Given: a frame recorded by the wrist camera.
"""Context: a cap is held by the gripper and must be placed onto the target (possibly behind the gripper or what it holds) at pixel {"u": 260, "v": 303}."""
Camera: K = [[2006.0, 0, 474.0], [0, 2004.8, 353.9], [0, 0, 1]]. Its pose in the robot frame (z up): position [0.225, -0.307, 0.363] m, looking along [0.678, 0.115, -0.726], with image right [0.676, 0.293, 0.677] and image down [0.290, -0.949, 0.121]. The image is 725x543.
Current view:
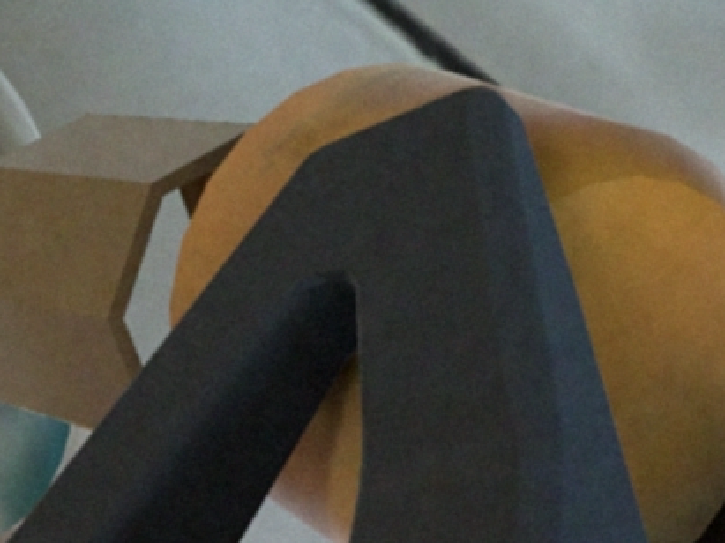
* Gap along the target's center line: 16.9 mm
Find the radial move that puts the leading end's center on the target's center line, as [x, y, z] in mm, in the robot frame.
[3.2, -1.7, 0.0]
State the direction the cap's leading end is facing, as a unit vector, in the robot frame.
[0.04, 0.20, -0.98]
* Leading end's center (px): (373, 291)
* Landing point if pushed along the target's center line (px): (237, 270)
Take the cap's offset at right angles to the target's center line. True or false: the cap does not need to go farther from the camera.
False
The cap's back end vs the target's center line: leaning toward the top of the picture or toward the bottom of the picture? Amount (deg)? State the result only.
Down, 11°
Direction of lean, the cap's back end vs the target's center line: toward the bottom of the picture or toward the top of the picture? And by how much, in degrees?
Down, 11°
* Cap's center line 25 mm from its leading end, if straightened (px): (622, 329)
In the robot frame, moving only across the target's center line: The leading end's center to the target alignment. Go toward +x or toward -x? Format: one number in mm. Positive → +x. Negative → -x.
3.2
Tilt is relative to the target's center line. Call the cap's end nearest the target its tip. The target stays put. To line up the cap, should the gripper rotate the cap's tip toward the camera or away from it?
Rotate the tip 5° toward the camera.
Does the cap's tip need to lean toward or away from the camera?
It needs to lean toward the camera.
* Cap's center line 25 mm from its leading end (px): (582, 398)
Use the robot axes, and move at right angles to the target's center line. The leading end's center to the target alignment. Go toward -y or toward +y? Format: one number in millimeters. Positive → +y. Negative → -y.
-1.7
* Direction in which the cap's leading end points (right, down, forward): [-0.57, -0.30, 0.76]
